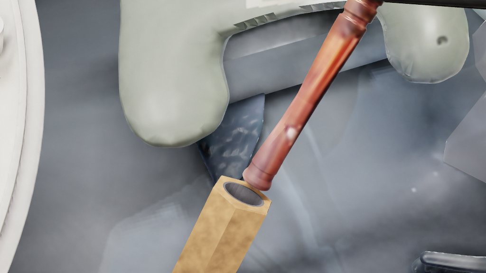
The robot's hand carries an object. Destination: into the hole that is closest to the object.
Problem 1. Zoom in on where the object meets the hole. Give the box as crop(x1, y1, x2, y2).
crop(170, 40, 350, 220)
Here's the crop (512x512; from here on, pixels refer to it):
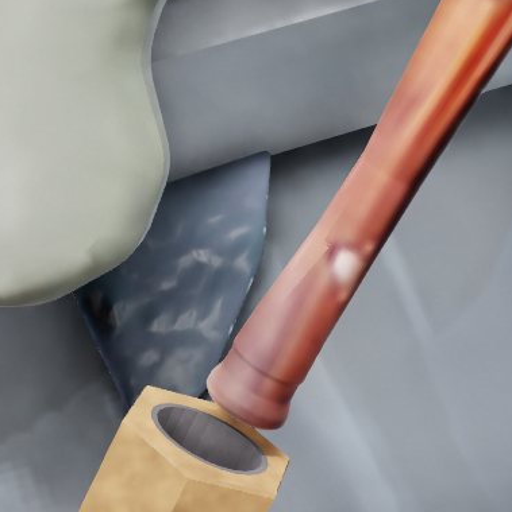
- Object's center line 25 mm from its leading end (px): [333, 256]
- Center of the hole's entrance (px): [209, 438]
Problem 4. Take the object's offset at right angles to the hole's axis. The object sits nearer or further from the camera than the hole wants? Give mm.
Further, 4.4 mm.
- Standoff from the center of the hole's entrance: 3.6 mm
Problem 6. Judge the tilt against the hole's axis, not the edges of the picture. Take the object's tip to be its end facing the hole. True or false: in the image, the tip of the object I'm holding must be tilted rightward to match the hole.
True
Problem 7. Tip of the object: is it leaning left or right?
Left.
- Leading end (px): [240, 410]
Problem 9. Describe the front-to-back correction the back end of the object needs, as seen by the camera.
Leaning away from the camera
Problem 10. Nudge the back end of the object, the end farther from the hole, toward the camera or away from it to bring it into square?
Away from it
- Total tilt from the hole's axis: 5.2°
